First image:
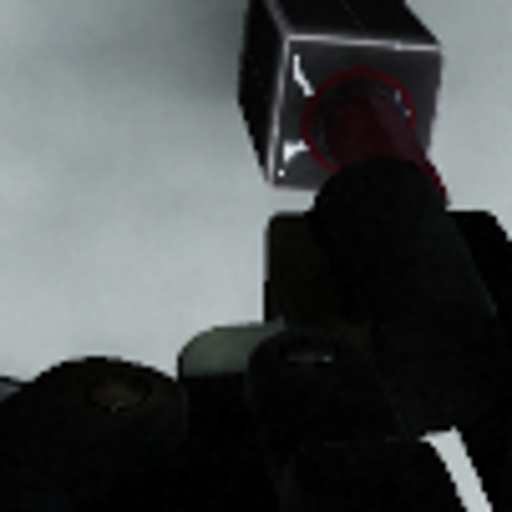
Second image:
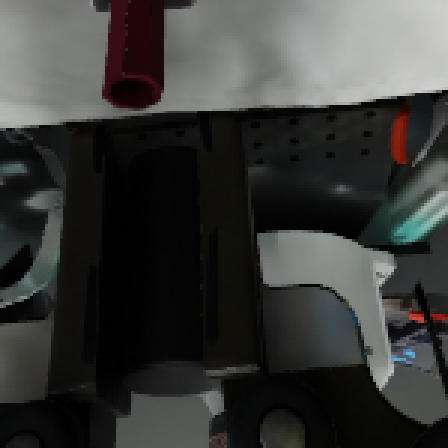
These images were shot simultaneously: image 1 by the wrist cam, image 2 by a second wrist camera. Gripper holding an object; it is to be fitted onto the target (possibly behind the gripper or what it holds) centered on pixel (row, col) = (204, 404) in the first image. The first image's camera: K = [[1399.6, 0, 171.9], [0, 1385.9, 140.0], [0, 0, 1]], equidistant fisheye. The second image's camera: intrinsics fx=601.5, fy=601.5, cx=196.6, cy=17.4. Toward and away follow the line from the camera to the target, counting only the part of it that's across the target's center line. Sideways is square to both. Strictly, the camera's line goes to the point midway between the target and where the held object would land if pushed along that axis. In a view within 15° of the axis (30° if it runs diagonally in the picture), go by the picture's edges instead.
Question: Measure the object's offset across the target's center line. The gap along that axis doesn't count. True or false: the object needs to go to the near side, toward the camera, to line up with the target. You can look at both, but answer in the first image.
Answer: False
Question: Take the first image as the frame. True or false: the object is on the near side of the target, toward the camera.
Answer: True
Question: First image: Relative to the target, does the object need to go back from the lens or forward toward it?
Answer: Back from the lens, 7 mm.
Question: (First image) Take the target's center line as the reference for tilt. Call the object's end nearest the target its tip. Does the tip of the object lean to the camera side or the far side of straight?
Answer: It leans to the camera side, by 3°.
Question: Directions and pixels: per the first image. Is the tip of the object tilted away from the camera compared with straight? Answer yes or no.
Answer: no
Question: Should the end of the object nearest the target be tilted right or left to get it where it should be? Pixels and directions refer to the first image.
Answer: left
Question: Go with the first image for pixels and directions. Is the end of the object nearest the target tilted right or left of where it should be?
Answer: right
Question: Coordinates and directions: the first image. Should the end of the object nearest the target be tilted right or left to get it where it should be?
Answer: left
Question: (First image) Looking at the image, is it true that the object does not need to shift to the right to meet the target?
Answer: No
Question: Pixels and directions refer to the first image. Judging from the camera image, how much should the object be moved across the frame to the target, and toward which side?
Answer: 4 mm toward the right
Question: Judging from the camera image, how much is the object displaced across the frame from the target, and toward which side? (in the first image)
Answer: 4 mm toward the left
